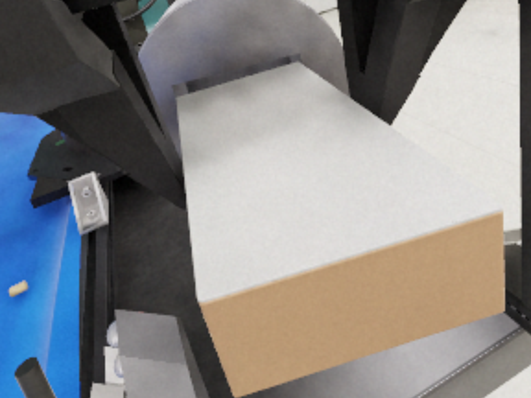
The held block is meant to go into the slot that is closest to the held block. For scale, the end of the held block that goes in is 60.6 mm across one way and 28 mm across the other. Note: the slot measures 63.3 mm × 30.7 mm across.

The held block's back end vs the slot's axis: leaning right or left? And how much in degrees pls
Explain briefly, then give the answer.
Leading end at x=245, y=105
50 mm back along its center line: x=272, y=156
If it were straight, that would be at x=256, y=163
The difference has a component of 17.6 px right
At about 2.84 px/mm, that's 17.6 / 2.84 = 6.2 mm
Its back end leans asin(6.2 / 50) = 7° that way, so its leading end points left
So: Right, 7 degrees
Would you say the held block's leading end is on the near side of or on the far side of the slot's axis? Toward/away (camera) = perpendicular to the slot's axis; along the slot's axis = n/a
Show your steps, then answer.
Leading end at x=245, y=105, slot at x=243, y=97
Gap along the axis ≈ 5.7 mm
Pushed straight in, it lands at x=244, y=101
Its miss has a component of 3.2 px to the far side
Scale that way ≈ 1.87 px/mm
Offset = 3.2 / 1.87 = 1.7 mm
So: Far side
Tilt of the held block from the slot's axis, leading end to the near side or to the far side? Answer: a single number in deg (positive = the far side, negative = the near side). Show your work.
Leading end at x=245, y=105
50 mm back along its center line: x=272, y=156
If it were straight, that would be at x=256, y=163
The difference has a component of 2.6 px to the near side
At about 2.45 px/mm, that's 2.6 / 2.45 = 1.1 mm
Its back end leans asin(1.1 / 50) = 1° that way, so its leading end points to the far side
So: +1
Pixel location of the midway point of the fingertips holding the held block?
x=279, y=167
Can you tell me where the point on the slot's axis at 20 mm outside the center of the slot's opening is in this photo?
x=246, y=115
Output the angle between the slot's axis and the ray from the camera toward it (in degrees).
23 degrees
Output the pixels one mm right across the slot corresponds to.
2.0
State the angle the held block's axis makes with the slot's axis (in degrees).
7 degrees
